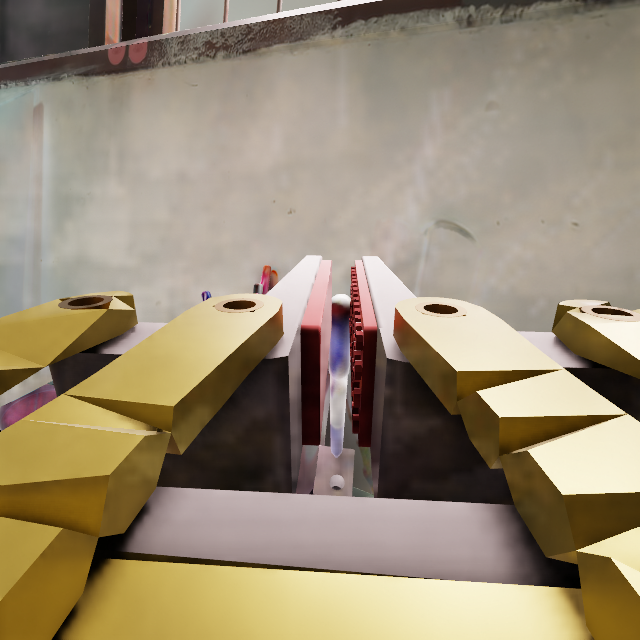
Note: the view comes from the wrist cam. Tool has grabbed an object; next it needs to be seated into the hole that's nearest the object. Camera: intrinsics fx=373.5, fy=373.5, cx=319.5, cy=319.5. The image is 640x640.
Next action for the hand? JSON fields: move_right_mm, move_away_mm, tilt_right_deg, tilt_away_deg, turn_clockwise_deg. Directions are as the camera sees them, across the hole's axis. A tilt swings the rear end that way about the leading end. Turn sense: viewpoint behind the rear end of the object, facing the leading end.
{"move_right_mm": 1.7, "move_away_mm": -2.9, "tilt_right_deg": 1, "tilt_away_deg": 6, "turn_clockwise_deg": 0}
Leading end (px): [336, 456]
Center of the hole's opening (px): [337, 482]
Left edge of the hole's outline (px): [329, 481]
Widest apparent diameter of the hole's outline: 16 px
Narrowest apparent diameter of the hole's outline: 15 px
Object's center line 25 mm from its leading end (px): [336, 443]
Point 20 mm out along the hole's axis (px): [338, 471]
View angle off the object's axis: 17 degrees
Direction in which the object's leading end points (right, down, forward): [0.03, 0.60, 0.80]
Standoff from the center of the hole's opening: 35 mm
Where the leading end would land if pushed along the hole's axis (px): [334, 477]
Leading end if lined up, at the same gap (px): [338, 461]
